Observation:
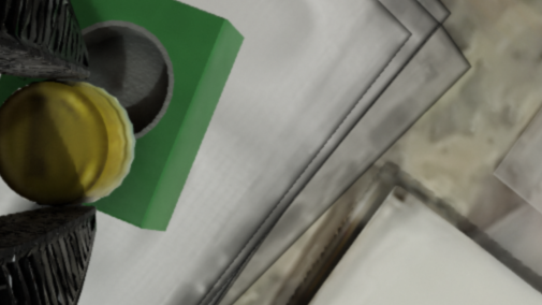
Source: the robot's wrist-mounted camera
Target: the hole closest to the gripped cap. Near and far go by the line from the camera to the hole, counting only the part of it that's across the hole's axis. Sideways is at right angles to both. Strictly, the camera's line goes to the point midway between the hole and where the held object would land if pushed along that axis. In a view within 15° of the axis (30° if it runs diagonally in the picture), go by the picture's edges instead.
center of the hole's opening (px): (112, 82)
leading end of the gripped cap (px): (76, 143)
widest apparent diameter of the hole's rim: 117 px
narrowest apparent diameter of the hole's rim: 110 px
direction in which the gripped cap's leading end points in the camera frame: [0.08, -0.07, 0.99]
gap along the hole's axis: 15 mm
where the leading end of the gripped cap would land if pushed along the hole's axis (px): (101, 151)
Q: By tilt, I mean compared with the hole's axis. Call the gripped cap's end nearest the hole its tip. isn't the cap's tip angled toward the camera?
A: no
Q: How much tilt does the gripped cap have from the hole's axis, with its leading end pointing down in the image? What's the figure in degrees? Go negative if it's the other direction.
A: -7.8
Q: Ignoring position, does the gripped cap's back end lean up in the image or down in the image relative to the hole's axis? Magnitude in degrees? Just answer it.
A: 7.8 deg down
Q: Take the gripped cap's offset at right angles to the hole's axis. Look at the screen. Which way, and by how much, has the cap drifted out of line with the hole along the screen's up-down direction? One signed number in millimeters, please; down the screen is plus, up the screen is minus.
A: +17 mm
